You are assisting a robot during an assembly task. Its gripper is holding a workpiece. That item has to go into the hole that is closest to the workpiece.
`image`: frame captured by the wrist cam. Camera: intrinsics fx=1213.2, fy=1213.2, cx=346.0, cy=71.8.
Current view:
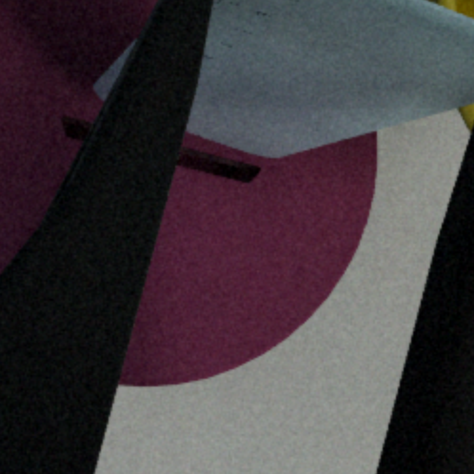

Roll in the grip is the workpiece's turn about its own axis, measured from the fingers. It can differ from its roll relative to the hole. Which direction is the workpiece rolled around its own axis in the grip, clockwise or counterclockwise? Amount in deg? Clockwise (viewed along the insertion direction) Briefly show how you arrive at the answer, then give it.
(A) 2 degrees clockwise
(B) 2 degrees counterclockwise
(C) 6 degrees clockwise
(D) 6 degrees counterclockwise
Across its leading end, its midline runs from (106, 100) to (258, 153)
Square in the fingers, that would run from (105, 102) to (258, 150)
So it's rolled about 2° clockwise
Answer: A

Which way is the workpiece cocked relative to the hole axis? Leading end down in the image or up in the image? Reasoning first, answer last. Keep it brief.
Leading end at (183, 127)
50 mm back along its center line: (246, 95)
If it were straight, that would be at (250, 117)
The difference has a component of 21.9 px up in the image
At about 6.62 px/mm, that's 21.9 / 6.62 = 3.3 mm
Its tail end leans asin(3.3 / 50) = 4° that way, so its leading end points down in the image
Answer: Down

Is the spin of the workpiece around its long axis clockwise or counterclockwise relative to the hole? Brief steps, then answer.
Across its leading end, its midline runs from (106, 100) to (258, 153)
Matched to the hole, that would run from (104, 106) to (259, 147)
So it's rolled about 4° clockwise
Answer: Clockwise

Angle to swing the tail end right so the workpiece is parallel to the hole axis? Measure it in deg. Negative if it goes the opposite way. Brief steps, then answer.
Leading end at (183, 127)
50 mm back along its center line: (246, 95)
If it were straight, that would be at (250, 117)
The difference has a component of 3.8 px left
At about 6.43 px/mm, that's 3.8 / 6.43 = 0.6 mm
Its tail end leans asin(0.6 / 50) = 1° that way, so its leading end points right
Answer: 1

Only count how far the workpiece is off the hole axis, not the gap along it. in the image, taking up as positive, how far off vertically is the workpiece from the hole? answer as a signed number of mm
+4.5 mm

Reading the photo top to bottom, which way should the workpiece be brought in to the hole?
Toward the bottom
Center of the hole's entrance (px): (161, 151)
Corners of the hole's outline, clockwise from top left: (62, 114), (260, 167), (255, 185), (57, 134)
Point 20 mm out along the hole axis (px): (182, 149)
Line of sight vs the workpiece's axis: 12 degrees
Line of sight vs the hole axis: 11 degrees

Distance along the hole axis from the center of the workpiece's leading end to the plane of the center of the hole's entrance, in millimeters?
Hard to tell when looking along the axis: about 3 to 28 mm. A look from the side would help.
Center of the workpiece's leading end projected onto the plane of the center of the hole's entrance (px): (176, 128)
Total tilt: 4 degrees
